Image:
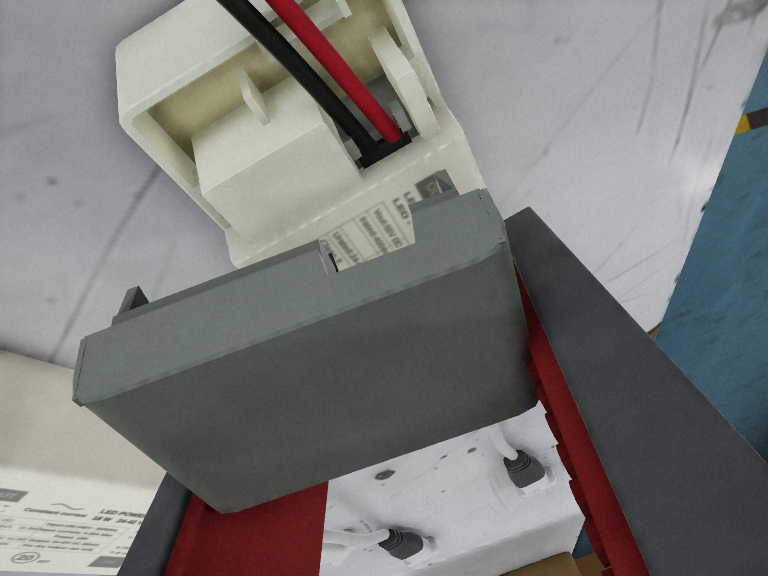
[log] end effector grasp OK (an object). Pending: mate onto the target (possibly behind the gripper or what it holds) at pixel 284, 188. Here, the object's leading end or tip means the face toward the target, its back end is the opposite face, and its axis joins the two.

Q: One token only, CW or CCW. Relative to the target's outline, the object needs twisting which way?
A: CCW

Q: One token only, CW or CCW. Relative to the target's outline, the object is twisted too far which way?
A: CW

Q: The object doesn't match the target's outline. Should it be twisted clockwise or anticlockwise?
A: anticlockwise

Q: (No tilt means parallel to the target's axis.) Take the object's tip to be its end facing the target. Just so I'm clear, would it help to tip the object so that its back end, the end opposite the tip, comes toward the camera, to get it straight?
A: No

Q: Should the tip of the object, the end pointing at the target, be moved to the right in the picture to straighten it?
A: No

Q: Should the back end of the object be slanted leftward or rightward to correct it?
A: It should be slanted rightward.

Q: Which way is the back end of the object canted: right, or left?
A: It's canted left.

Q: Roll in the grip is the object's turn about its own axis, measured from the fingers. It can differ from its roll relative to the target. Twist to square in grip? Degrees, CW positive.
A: -14°

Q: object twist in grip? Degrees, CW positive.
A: +14°

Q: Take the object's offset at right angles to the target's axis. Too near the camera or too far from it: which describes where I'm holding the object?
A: Too near the camera.

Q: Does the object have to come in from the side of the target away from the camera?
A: No
